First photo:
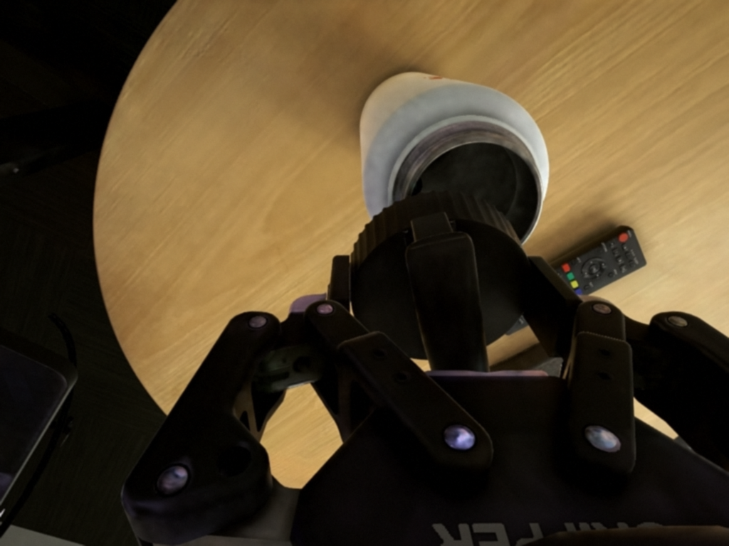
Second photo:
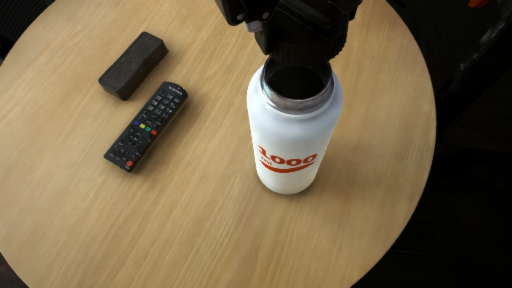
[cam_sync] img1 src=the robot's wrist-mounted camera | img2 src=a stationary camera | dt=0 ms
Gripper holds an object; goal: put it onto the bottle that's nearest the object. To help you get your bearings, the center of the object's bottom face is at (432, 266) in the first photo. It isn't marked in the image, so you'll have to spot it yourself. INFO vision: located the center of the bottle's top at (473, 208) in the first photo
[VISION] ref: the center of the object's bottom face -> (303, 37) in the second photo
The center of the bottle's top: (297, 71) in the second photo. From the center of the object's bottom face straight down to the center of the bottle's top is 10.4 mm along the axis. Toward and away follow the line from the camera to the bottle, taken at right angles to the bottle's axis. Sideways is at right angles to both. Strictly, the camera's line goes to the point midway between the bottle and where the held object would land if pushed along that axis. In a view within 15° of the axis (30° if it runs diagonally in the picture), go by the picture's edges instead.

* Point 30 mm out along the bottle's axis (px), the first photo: (495, 235)
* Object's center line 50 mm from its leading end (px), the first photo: (456, 357)
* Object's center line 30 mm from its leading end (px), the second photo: (304, 5)
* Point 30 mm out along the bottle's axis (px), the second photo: (300, 47)
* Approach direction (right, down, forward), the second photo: [0.05, 0.40, 0.92]
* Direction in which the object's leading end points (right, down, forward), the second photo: [0.12, 0.53, 0.84]
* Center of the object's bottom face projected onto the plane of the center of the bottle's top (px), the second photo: (302, 46)
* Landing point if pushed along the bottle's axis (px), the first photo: (428, 255)

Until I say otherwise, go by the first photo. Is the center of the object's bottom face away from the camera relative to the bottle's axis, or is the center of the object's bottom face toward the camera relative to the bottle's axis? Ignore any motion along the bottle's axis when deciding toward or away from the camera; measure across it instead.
Away

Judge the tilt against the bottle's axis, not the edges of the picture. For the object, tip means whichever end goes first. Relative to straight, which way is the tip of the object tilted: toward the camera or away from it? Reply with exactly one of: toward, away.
toward

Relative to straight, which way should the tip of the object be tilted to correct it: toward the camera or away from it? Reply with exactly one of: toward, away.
away

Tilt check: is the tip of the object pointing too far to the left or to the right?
right

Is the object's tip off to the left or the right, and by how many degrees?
The right, 5°

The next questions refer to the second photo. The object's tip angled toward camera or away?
toward

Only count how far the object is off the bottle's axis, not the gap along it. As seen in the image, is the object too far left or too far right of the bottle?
Too far right

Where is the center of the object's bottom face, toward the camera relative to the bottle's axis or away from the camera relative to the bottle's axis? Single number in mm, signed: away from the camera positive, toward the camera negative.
27.1

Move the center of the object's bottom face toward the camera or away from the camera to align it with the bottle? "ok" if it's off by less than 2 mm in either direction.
Toward
